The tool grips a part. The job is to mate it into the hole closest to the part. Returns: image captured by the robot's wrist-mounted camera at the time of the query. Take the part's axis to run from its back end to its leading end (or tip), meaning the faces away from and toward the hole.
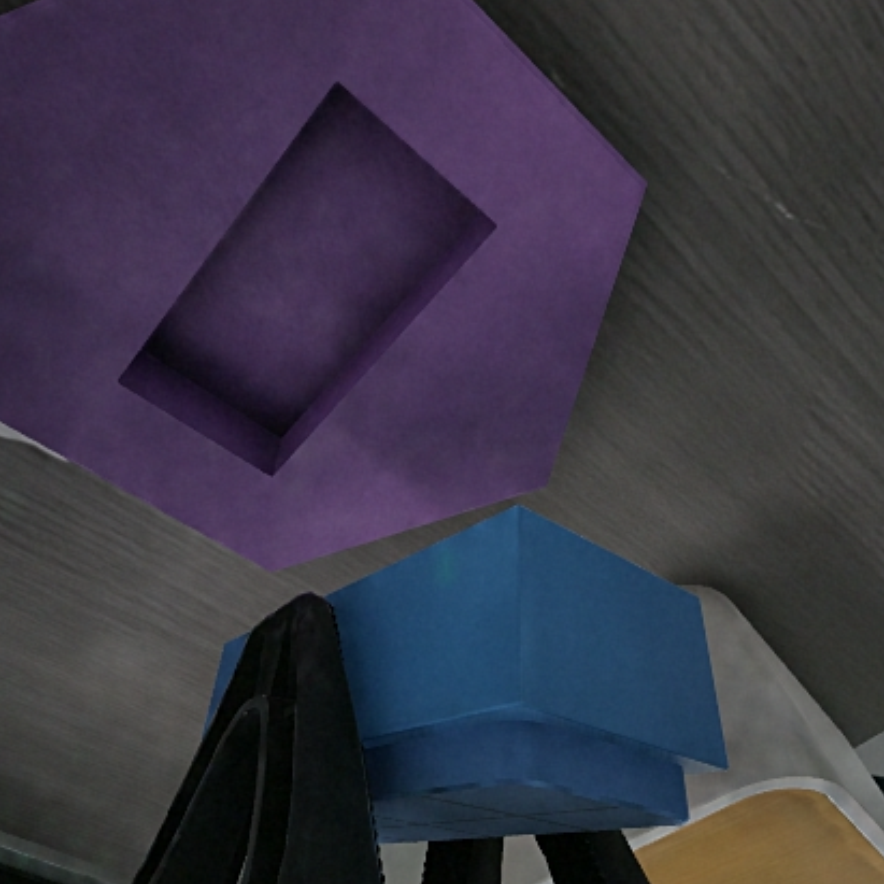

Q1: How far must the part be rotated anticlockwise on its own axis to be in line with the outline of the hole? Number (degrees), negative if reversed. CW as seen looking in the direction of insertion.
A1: -0.6
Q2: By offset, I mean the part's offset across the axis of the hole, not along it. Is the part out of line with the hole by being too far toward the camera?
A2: No
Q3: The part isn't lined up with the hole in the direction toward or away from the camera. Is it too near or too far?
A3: Too far
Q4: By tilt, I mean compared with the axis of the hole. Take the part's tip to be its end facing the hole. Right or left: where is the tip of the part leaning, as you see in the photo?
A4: right
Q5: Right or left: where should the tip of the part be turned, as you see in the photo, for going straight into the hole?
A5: left
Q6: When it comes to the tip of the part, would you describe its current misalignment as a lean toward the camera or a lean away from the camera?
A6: Toward
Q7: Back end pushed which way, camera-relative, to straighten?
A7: Toward the camera.
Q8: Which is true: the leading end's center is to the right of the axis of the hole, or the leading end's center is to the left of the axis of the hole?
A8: right
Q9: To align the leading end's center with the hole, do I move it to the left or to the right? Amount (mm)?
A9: 23.4 mm left
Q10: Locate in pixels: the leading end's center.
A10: (432, 622)
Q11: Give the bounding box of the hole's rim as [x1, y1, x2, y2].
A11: [116, 80, 498, 477]
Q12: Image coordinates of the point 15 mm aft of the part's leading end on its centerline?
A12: (425, 738)
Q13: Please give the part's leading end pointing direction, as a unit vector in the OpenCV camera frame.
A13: [0.06, -0.80, 0.60]
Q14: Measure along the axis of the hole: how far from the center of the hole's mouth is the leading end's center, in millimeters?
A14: 47.1 mm
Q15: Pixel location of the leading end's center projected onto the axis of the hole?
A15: (257, 453)
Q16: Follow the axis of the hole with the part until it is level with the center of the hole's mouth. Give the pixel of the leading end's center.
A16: (418, 442)
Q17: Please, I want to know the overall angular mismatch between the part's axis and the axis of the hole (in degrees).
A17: 24.4
